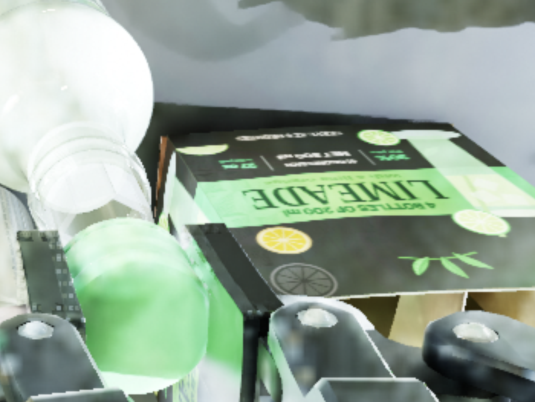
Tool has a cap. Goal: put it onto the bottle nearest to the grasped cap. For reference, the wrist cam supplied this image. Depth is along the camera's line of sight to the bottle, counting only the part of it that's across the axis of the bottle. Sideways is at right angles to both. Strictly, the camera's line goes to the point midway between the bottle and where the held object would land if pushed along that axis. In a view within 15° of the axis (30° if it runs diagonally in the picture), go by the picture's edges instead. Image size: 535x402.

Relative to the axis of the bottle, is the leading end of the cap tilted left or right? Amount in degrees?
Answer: 0.0°
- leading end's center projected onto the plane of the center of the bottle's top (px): (107, 248)
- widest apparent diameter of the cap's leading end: 141 px
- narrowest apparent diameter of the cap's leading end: 122 px
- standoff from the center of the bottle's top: 11.1 mm
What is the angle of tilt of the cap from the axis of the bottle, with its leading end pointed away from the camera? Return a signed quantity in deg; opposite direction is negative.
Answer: 5.6
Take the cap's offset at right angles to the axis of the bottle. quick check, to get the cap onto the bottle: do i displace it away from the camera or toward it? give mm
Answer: toward the camera, 1.8 mm
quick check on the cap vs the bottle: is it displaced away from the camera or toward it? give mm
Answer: away from the camera, 1.8 mm
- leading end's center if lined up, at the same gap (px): (118, 272)
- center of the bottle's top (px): (106, 240)
